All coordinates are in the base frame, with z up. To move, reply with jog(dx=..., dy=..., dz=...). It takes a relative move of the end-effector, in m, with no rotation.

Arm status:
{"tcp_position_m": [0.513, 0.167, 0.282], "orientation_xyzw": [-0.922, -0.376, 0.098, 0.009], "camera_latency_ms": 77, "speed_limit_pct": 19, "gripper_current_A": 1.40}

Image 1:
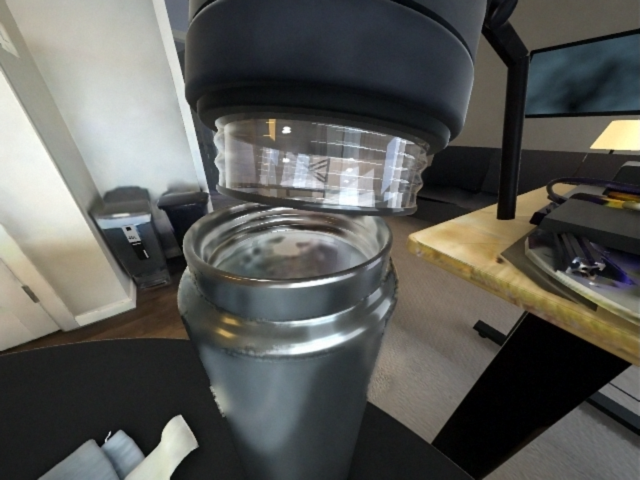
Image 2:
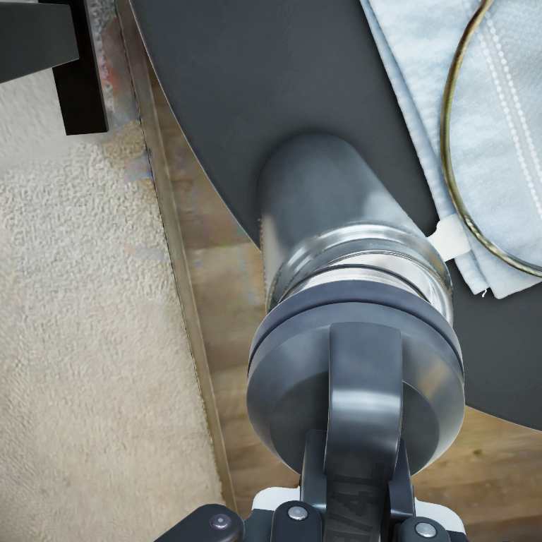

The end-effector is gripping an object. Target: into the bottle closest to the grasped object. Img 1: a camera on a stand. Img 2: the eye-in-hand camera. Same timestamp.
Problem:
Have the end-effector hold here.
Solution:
jog(dx=0.000, dy=0.000, dz=0.000)
